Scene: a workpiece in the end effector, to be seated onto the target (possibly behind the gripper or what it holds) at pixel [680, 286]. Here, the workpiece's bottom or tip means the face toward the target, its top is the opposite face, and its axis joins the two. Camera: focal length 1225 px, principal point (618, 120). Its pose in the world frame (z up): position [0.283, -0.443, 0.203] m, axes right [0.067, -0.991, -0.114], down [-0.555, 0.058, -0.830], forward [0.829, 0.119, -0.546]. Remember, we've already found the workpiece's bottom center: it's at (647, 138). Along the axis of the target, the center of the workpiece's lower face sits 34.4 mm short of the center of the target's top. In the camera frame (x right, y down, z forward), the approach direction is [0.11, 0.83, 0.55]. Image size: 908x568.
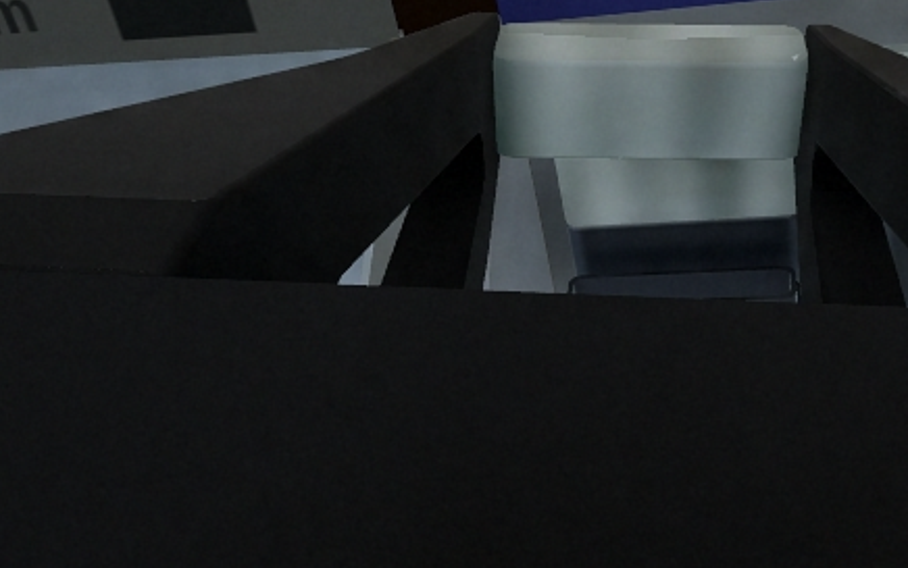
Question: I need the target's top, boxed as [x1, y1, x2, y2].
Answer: [565, 265, 796, 308]
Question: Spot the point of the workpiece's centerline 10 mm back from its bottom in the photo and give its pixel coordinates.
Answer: (649, 56)
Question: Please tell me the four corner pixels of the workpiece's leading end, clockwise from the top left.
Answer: (499, 116), (793, 119), (802, 161), (493, 159)
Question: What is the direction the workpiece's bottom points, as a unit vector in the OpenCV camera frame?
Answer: [-0.01, 0.84, 0.54]
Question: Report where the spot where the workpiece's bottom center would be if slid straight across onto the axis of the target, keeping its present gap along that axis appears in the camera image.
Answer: (655, 63)
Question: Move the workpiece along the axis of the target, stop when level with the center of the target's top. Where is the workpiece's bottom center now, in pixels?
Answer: (675, 371)
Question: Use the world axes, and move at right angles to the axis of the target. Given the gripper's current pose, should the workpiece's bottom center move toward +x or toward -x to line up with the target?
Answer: +x
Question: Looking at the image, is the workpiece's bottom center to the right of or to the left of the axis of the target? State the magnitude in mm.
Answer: left, 1.9 mm
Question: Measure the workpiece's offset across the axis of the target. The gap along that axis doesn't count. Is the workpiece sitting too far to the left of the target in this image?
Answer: Yes
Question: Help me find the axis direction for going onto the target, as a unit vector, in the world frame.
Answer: [0.00, 0.00, -1.00]
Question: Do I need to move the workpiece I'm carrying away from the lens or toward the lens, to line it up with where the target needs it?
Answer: I need to move it away from the lens.
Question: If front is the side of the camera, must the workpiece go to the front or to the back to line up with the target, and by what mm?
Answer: To the back, 15.3 mm.
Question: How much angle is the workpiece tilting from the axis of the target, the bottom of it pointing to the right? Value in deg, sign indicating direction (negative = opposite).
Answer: -7
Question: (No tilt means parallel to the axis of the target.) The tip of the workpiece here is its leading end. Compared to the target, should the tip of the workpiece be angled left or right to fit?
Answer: Right.
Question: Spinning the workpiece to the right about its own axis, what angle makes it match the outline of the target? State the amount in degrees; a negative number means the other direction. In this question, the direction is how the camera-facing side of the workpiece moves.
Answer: -4
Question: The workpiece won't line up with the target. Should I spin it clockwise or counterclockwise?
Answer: Spin it 4° clockwise.
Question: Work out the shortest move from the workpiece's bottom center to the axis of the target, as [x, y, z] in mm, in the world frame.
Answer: [15.4, -0.2, 0.0]
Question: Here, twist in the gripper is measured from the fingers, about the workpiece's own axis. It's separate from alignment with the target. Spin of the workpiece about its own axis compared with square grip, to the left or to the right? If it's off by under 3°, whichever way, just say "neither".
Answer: neither
